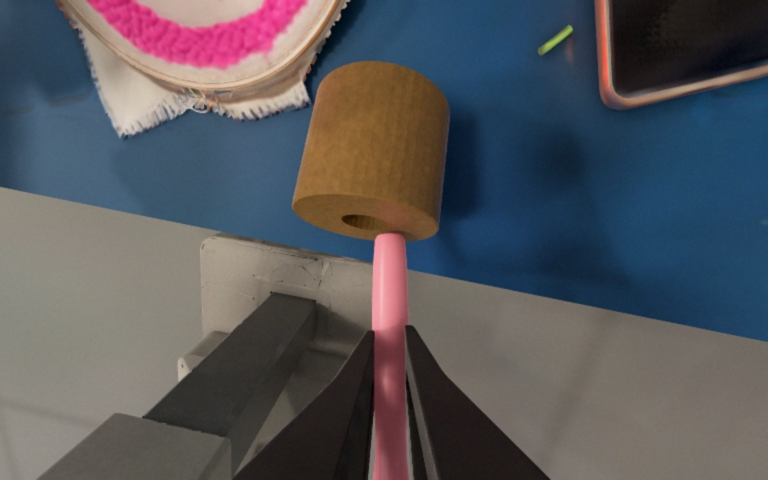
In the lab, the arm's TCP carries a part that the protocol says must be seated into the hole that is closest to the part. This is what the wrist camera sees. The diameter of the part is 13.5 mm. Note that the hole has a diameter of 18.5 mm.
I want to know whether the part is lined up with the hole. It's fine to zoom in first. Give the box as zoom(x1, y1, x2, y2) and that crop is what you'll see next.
zoom(270, 160, 470, 360)
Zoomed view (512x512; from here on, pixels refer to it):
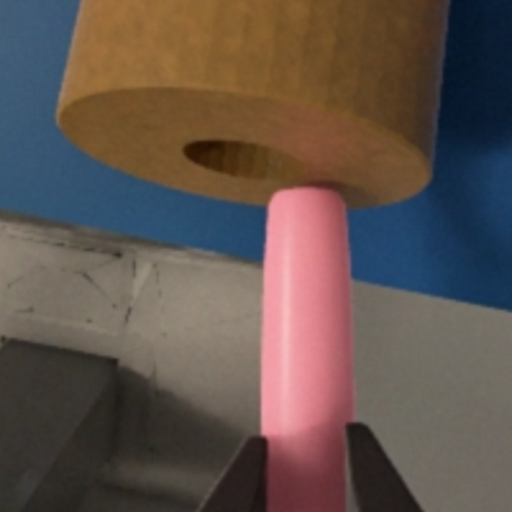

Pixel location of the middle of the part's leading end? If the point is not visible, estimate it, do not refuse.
[306, 196]

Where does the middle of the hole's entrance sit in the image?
[244, 161]

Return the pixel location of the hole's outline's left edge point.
[182, 151]

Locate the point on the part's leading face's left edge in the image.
[268, 195]

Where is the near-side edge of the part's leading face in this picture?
[309, 186]

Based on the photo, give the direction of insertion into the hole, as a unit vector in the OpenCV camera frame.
[0.14, -0.96, 0.24]

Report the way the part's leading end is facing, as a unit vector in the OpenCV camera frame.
[0.00, -0.97, 0.23]

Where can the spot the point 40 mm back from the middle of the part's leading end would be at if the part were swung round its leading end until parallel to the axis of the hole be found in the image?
[268, 467]

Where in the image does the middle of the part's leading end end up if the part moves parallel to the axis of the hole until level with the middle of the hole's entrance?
[309, 179]

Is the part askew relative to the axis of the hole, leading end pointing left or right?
left

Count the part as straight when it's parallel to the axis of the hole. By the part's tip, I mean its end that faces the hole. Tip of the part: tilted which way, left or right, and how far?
8° to the left

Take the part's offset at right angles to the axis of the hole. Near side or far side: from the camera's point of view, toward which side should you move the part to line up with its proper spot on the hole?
Near side

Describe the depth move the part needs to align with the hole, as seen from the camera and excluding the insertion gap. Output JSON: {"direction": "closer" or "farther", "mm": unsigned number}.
{"direction": "closer", "mm": 4.7}
